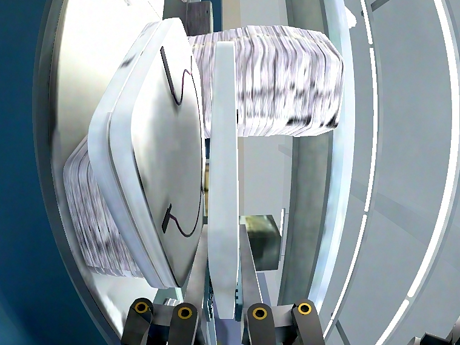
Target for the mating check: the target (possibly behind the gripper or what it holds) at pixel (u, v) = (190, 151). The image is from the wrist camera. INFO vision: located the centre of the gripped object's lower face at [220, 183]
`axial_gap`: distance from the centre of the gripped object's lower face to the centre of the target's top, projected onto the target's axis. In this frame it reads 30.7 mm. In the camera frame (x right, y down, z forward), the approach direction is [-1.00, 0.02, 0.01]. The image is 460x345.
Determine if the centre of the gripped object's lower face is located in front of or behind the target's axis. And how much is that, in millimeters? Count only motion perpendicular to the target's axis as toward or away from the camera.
Can't tell exactly from this view: probably between 13 mm in front and 9 mm behind. I'd look again from closer, or from another side.
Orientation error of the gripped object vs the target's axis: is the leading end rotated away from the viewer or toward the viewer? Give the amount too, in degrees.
1° toward
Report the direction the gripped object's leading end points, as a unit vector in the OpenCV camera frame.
[-1.00, 0.00, 0.00]
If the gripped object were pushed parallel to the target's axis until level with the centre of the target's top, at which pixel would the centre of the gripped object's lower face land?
[190, 184]
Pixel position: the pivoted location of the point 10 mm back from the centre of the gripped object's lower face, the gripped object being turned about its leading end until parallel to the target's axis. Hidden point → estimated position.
[229, 183]
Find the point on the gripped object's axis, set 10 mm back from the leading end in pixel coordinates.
[229, 183]
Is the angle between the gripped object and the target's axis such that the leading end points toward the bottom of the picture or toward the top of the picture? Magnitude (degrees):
1° up
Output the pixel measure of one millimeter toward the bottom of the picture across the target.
0.9
